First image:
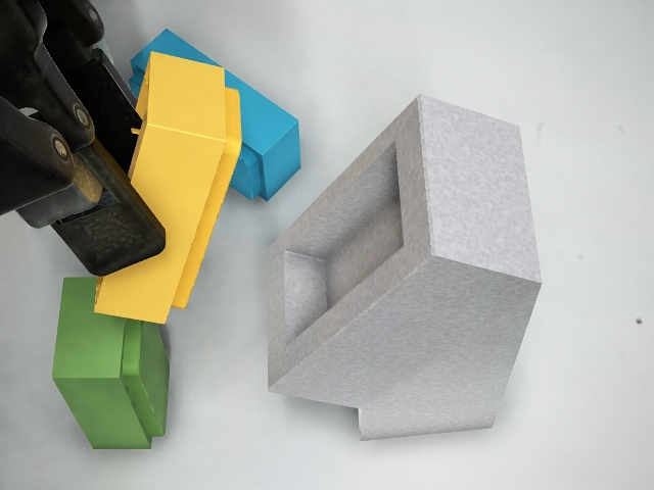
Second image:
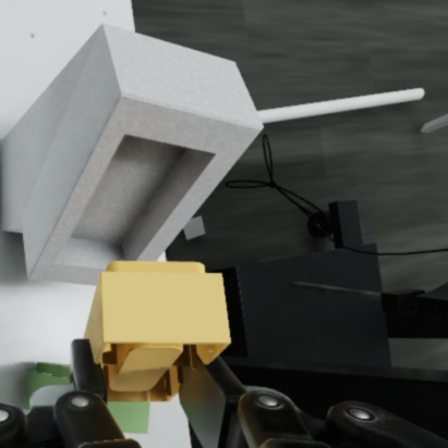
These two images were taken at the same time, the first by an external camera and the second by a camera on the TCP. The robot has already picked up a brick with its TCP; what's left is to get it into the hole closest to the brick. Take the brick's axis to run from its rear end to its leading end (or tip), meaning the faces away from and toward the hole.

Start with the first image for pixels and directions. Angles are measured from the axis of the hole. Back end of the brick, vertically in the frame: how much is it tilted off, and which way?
3°, down
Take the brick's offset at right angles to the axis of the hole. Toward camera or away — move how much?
1.9 mm toward the camera.
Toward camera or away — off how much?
1.9 mm away from the camera.
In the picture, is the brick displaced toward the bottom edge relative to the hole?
No
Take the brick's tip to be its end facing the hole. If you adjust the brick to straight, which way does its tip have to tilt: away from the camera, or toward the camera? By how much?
Away from the camera, 10 degrees
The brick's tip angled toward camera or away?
toward
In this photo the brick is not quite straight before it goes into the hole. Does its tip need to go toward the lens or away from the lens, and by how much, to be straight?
Away from the lens, 10°
